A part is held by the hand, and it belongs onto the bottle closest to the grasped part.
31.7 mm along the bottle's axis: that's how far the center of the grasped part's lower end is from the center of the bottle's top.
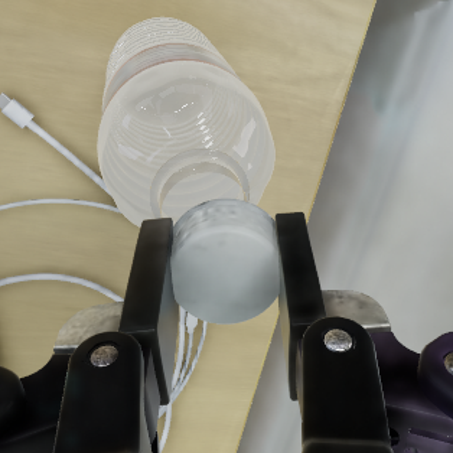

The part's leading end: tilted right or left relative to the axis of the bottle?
Right
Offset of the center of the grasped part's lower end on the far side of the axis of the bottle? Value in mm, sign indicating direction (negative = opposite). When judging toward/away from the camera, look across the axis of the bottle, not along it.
-1.2
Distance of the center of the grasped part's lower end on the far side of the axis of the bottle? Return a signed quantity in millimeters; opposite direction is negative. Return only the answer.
-1.2
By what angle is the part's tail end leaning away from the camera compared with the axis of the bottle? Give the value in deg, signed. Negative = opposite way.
-2
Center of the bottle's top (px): (201, 201)
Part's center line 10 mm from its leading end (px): (226, 273)
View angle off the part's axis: 31°
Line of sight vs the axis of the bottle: 27°
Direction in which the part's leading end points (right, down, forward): [-0.05, -0.38, 0.92]
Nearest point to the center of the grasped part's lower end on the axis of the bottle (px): (218, 257)
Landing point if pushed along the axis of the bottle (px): (208, 195)
